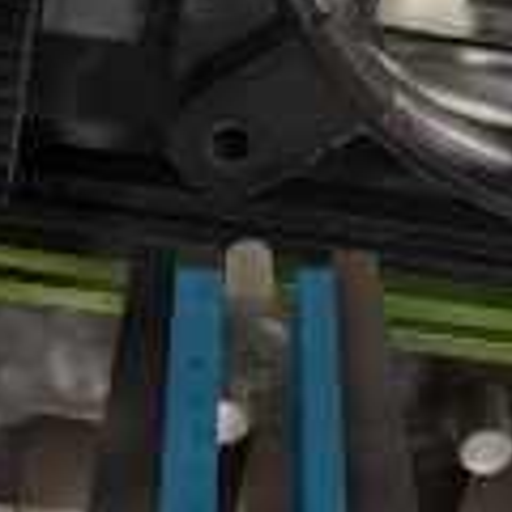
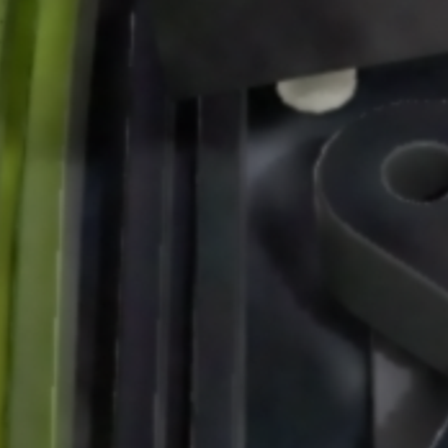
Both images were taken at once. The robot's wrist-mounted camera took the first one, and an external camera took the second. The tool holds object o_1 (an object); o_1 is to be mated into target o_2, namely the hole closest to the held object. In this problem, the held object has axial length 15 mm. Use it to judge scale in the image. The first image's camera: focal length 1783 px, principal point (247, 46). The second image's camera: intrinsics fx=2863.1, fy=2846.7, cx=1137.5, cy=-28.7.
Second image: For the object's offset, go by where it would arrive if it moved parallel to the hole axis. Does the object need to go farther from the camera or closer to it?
Farther from the camera, by 2.7 mm.
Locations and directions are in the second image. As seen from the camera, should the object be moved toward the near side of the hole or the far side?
far
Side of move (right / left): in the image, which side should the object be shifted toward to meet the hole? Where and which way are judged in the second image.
Right
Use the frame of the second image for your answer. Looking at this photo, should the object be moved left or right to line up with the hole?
It should be moved right.
